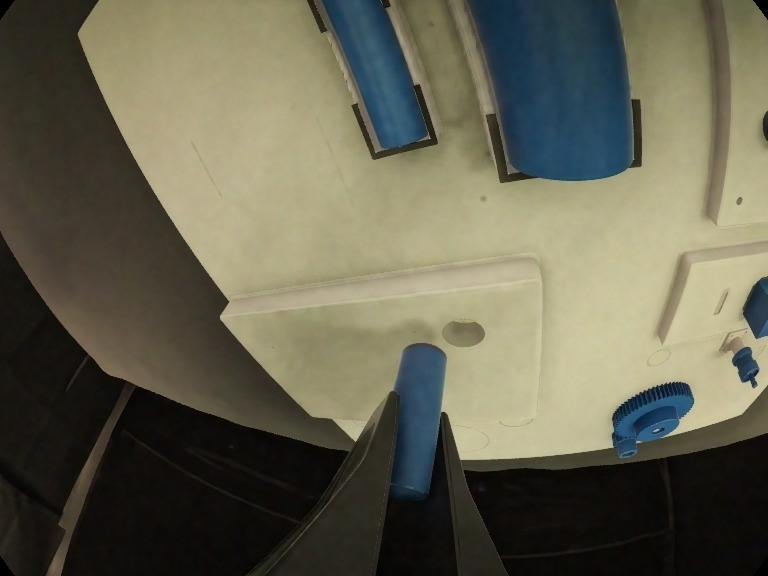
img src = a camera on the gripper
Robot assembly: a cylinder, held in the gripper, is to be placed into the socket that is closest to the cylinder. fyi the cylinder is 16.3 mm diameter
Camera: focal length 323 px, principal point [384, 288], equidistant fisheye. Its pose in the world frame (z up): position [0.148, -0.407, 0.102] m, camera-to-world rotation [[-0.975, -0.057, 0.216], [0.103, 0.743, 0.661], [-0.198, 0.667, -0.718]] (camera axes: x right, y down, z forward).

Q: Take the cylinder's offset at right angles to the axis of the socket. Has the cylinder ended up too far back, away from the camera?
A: No

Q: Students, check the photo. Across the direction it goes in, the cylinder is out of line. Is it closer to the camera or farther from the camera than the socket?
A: Closer

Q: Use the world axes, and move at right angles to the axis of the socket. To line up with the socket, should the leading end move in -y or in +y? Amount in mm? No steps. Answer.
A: +y, 4.0 mm

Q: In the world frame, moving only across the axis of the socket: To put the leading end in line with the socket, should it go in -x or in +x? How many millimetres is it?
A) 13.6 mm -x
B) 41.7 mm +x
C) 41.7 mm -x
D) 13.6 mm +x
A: A

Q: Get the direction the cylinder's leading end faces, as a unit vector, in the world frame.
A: [-0.01, 0.06, -1.00]

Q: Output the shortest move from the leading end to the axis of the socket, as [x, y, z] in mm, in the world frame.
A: [-13.6, 4.0, 0.0]

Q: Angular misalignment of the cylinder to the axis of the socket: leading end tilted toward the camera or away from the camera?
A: away

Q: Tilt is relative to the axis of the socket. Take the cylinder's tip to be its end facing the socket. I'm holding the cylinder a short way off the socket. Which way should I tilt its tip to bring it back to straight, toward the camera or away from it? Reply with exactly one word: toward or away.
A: toward

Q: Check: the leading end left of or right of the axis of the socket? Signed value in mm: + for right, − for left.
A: -13.6

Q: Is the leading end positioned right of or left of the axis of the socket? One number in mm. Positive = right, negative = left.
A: -13.6
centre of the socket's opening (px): [463, 334]
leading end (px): [424, 357]
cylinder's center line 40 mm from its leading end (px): [404, 463]
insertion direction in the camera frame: [0.20, -0.67, 0.72]

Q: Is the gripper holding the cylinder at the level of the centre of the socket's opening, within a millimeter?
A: no
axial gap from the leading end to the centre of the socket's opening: 15.1 mm
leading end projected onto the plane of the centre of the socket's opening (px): [429, 325]
